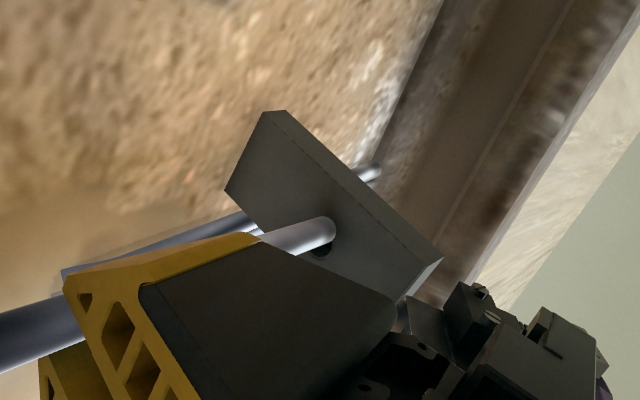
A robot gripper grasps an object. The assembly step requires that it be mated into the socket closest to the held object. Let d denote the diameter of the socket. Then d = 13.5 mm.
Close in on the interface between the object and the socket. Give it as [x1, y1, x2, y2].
[260, 180, 370, 290]
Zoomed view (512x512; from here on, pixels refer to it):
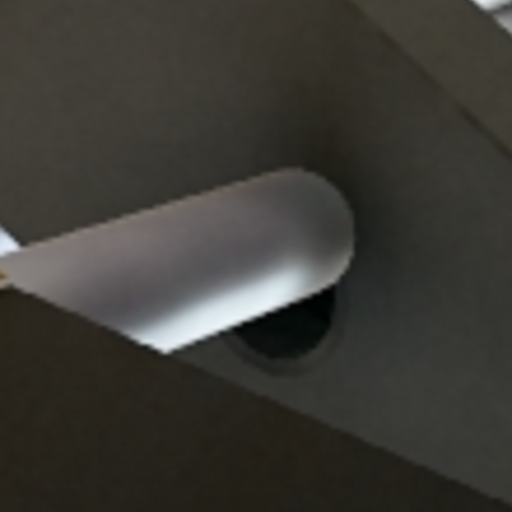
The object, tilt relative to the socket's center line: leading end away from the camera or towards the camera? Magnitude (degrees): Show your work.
If it were straight, the object would be seen about 38° from end-on
It's seen about 29° from end-on
Its rear end leans 38 - 29 = 9° towards the camera, so its leading end points away from the camera
=> 9° away
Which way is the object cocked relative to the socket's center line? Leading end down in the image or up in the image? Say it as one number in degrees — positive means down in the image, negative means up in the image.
1
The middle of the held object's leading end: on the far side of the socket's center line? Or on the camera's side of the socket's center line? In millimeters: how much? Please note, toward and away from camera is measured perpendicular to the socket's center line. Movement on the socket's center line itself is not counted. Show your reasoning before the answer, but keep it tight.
Leading end at [297, 231], socket at [272, 287]
Gap along the axis ≈ 1.0 mm
Pushed straight in, it lands at [304, 228]
Its miss has a component of 50.2 px towards the camera
Scale that way ≈ 8.65 px/mm
Offset = 50.2 / 8.65 = 5.8 mm
=> 5.8 mm to the camera's side
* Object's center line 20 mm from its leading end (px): [187, 269]
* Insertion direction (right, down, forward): [0.59, -0.18, 0.79]
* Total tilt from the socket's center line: 10°
